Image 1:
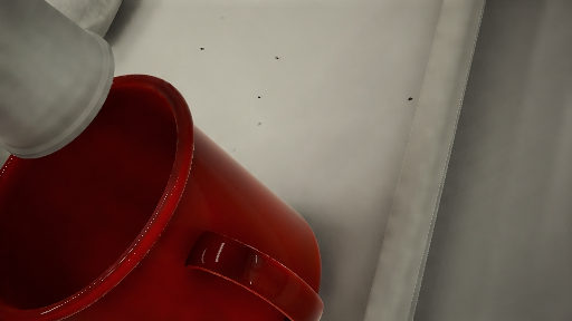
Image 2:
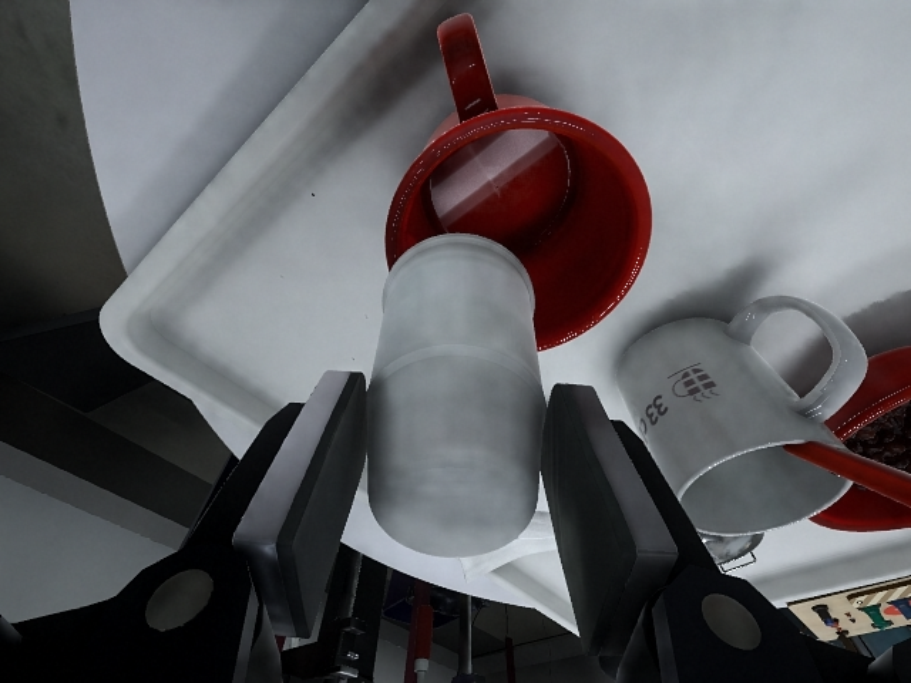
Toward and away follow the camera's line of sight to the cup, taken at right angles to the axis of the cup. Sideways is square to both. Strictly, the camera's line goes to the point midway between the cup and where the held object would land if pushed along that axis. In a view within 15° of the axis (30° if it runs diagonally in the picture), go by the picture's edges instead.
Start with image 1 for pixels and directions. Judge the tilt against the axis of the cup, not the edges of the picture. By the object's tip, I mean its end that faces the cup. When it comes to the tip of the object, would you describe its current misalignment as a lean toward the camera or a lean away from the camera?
Away
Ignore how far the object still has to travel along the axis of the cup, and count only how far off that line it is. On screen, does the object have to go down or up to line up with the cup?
Down
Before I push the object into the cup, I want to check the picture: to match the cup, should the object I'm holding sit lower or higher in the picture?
lower
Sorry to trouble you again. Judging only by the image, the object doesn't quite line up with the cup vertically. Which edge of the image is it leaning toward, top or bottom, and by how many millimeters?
Top, 20.5 mm
